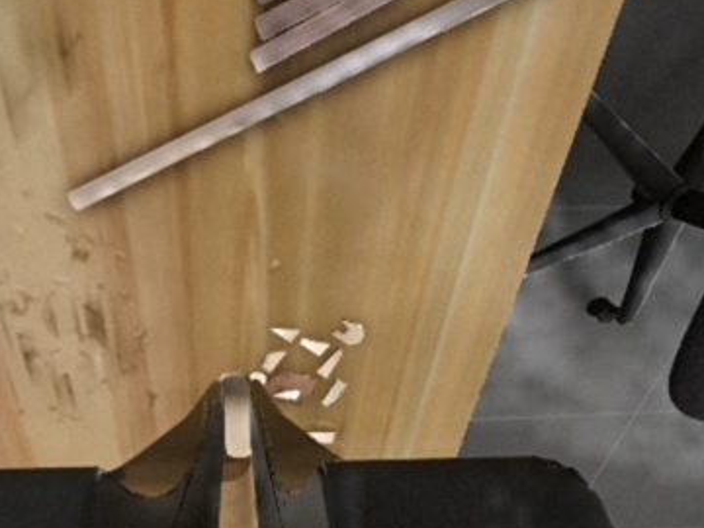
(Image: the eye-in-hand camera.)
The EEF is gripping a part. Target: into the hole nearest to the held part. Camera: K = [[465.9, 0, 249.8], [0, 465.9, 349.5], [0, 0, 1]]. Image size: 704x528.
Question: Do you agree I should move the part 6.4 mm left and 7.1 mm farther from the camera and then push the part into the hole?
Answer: No. Swing the part's tail end 20 degrees farther from the camera, pivoting on its leading end. Roll it 3 degrees counterclockwise, as seen from its tail end. Then make that move, and guide it straight in.

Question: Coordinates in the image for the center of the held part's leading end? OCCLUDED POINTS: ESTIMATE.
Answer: (239, 455)

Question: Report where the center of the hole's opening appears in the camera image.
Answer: (224, 460)

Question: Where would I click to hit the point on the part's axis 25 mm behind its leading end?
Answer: (237, 427)

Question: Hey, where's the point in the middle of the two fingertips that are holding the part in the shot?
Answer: (234, 375)

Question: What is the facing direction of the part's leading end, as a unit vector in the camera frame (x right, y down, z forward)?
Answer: [0.01, 0.59, 0.80]

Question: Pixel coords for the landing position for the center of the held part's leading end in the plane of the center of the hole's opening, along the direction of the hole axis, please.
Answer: (240, 472)
